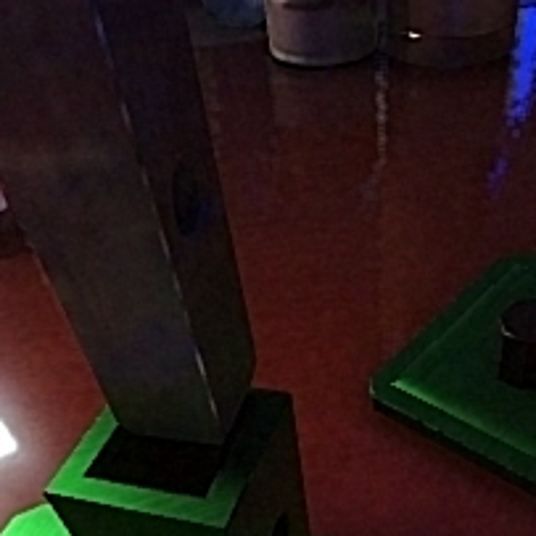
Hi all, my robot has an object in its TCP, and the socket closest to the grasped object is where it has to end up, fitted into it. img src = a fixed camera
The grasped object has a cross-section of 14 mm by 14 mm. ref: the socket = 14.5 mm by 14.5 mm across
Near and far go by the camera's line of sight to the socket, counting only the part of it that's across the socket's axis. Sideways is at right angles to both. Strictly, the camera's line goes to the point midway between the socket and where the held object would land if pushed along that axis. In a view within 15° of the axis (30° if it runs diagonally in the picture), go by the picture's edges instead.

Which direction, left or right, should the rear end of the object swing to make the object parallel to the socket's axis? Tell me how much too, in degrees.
1 degree right

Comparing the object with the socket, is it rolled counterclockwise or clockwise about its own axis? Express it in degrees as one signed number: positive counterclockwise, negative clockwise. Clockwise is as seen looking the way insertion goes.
+3

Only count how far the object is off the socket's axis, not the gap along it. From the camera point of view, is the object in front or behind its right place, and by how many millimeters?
Behind, 3.3 mm

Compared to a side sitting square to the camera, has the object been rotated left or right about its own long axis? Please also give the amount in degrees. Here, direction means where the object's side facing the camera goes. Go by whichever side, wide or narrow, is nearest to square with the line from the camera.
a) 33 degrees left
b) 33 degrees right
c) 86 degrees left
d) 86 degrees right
a
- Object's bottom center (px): (194, 407)
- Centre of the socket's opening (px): (173, 439)
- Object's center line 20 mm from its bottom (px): (147, 264)
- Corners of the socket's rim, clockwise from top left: (145, 390), (252, 407), (205, 496), (89, 473)
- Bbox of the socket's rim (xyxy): [89, 390, 252, 496]
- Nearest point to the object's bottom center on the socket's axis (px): (170, 432)
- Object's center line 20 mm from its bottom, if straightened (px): (150, 263)
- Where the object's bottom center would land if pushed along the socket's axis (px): (196, 414)
